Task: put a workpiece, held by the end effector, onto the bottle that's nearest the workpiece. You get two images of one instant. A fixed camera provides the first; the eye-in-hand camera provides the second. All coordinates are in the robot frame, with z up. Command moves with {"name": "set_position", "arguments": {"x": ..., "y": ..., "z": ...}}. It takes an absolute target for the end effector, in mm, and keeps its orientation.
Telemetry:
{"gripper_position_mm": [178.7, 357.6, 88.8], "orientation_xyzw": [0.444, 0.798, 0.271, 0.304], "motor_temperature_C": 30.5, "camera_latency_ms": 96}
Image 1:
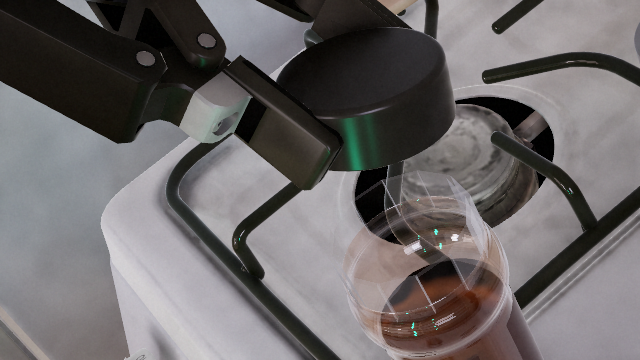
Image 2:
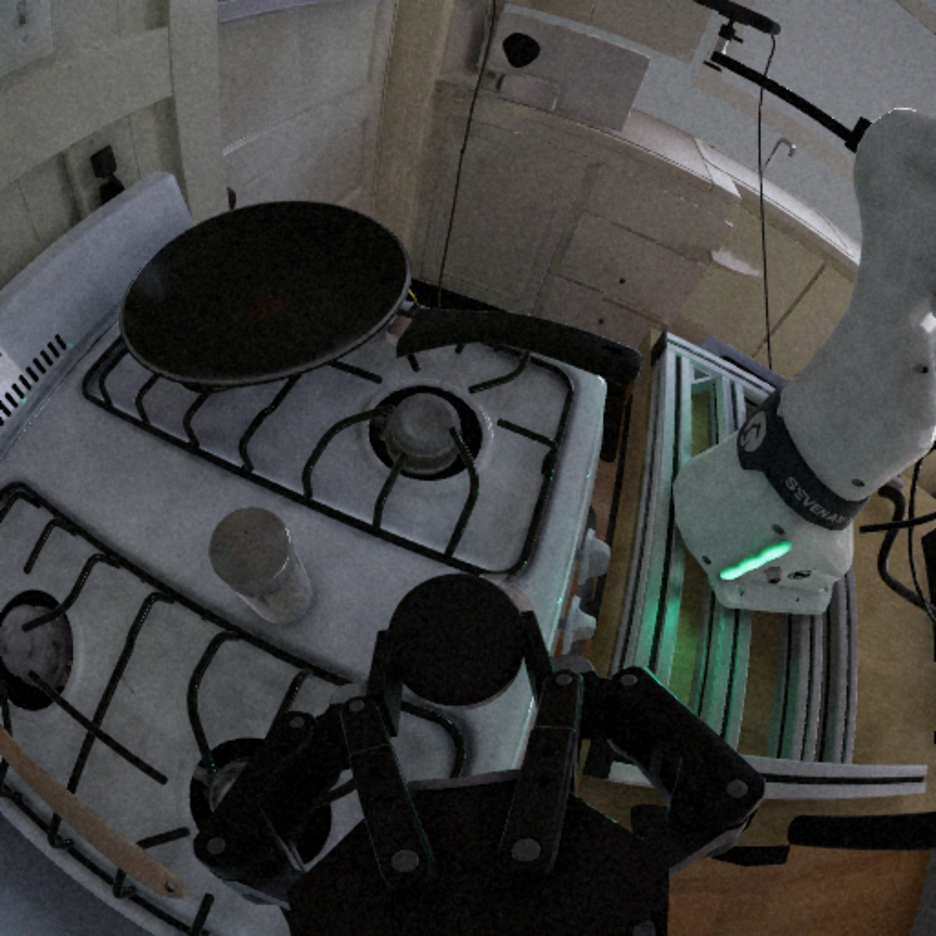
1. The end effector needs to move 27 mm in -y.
{"name": "set_position", "arguments": {"x": 178.7, "y": 330.6, "z": 88.8}}
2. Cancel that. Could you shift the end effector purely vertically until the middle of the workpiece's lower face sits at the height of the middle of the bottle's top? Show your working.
Now at [178.7, 357.6, 88.8]
Move by [0.0, 0.0, -17.9]
x: 178.7 + 0.0 = 178.7
y: 357.6 + 0.0 = 357.6
z: 88.8 - 17.9 = 70.9
=> {"name": "set_position", "arguments": {"x": 178.7, "y": 357.6, "z": 70.9}}
